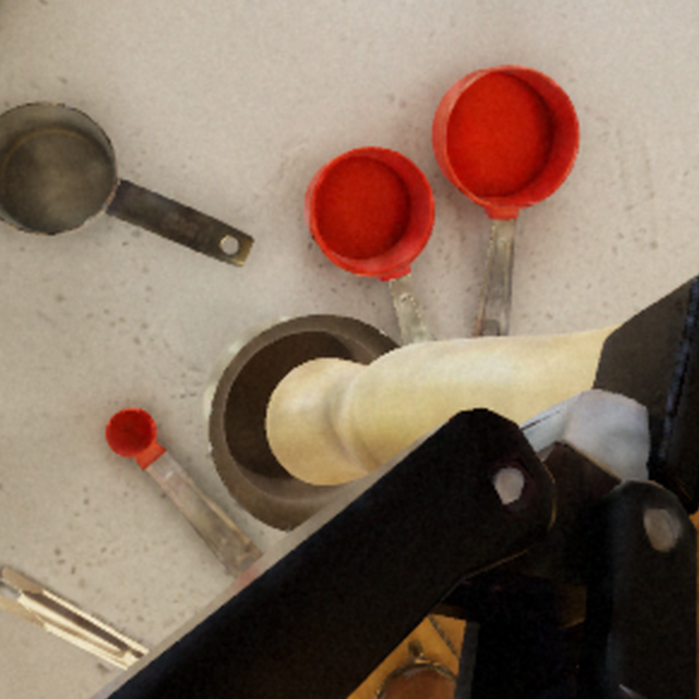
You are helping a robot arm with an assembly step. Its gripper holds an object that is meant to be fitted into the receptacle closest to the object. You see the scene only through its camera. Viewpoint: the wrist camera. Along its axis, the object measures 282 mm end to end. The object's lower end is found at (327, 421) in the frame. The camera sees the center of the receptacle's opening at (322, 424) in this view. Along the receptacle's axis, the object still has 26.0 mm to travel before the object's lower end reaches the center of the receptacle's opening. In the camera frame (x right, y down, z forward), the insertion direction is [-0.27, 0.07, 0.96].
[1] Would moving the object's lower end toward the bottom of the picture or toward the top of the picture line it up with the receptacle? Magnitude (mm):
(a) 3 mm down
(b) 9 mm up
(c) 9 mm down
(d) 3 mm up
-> a

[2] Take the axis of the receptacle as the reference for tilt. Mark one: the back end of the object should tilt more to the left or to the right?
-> left

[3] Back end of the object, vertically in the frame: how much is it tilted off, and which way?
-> 4°, up

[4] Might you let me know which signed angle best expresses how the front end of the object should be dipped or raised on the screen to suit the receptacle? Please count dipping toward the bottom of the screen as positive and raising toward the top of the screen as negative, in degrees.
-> -4°

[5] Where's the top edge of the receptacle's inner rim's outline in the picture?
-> (323, 316)

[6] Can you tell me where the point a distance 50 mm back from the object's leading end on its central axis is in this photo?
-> (371, 419)

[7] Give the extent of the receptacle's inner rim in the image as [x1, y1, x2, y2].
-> [212, 317, 427, 533]

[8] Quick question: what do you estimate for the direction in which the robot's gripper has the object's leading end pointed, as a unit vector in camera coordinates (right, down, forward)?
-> [-0.41, 0.14, 0.90]

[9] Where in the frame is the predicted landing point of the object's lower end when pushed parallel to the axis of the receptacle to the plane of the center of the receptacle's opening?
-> (319, 416)

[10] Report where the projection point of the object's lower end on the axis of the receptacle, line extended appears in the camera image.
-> (330, 430)
